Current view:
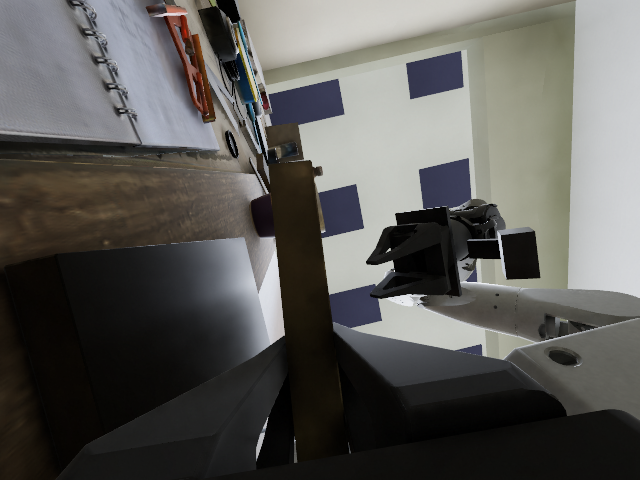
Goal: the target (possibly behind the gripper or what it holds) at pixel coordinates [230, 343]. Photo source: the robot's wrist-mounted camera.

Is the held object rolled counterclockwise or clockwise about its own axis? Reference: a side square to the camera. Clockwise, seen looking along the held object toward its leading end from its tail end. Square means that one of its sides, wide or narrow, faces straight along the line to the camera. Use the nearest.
counterclockwise
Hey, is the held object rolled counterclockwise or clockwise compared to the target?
clockwise
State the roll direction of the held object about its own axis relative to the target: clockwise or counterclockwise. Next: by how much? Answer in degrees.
clockwise, 11.3°
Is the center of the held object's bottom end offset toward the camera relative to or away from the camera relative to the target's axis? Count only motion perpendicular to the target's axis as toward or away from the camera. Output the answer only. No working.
away
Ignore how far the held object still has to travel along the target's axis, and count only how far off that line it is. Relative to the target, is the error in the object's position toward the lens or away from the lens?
Away from the lens
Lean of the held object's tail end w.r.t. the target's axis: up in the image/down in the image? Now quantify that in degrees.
down, 5.2°
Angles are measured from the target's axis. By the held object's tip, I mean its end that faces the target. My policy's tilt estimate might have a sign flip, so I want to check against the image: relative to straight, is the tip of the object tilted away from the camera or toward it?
The tip is tilted toward the camera.
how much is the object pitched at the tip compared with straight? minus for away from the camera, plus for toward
+4.9°
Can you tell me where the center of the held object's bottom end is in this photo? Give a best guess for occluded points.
[300, 327]
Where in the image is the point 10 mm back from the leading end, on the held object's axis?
[314, 325]
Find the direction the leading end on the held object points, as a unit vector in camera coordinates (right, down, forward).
[-0.99, 0.12, -0.07]
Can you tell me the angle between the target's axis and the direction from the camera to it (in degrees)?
67.8°
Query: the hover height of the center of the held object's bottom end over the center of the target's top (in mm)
46.8 mm
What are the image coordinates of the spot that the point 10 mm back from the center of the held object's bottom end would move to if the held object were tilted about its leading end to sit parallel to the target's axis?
[313, 324]
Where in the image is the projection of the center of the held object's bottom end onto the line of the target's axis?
[297, 327]
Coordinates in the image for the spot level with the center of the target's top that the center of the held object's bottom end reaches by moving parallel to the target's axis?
[236, 343]
